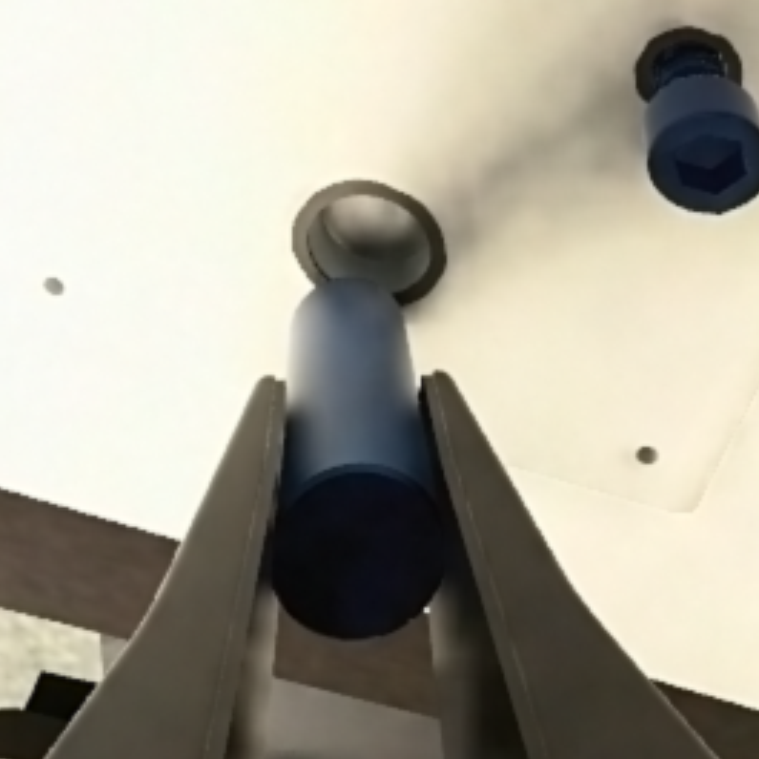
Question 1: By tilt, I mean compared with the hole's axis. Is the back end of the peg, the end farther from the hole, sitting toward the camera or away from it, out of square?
Toward the camera
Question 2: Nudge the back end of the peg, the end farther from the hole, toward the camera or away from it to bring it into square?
Away from it
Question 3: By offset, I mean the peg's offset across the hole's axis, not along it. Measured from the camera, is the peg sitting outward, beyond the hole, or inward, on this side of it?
Outward
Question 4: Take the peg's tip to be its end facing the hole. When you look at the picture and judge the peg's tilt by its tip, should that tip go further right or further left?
The tip should go further right.
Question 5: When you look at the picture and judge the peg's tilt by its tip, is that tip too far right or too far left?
The tip is too far left.
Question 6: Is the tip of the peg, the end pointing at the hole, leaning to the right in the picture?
No
